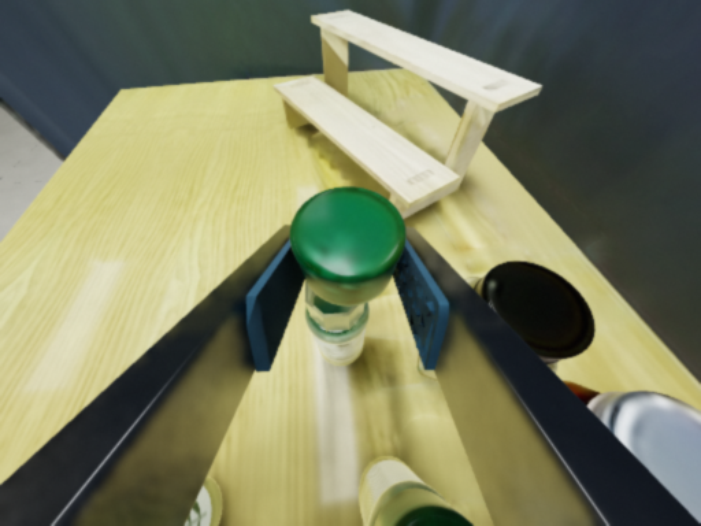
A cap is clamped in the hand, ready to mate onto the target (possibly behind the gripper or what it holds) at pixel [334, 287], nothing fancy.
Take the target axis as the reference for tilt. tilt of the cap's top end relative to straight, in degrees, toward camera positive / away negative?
+4.8°
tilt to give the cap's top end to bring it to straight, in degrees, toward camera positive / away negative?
-4.8°
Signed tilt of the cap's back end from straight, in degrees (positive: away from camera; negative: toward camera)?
-4.8°
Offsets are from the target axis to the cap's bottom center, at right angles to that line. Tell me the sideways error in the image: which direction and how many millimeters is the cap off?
Right, 6.3 mm
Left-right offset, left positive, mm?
-6.3 mm
